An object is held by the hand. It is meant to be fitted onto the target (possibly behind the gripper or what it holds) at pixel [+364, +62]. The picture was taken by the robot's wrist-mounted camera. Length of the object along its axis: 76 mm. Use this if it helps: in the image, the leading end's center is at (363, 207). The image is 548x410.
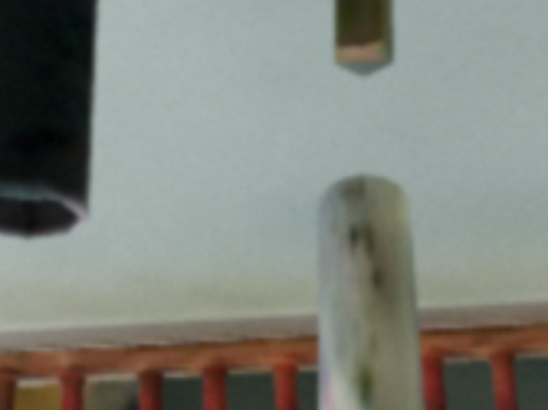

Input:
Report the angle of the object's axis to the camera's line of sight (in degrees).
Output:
47.7
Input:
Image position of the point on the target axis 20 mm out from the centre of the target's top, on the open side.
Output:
(370, 198)
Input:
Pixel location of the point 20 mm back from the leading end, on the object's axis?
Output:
(368, 327)
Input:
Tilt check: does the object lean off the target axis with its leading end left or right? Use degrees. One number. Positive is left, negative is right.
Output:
-0.1
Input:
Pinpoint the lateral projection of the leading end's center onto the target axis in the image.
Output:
(370, 197)
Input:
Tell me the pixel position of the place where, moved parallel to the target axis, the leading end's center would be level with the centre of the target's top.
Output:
(358, 74)
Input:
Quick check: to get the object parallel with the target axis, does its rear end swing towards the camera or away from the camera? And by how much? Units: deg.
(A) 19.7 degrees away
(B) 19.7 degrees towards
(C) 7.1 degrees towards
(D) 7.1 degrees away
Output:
A
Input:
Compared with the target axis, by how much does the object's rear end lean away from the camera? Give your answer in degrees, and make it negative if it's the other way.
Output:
-19.7
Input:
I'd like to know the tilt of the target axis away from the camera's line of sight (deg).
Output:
59.9
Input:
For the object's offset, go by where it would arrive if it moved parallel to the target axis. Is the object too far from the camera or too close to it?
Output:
Too far from the camera, by 3.1 mm.
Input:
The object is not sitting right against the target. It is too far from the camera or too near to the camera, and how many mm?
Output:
Too far from the camera, by 3.1 mm.
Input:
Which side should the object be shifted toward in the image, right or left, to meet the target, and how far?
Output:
Right, 0.9 mm
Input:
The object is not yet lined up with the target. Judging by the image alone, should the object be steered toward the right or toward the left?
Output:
Toward the right
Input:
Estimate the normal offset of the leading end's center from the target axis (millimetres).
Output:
3.2
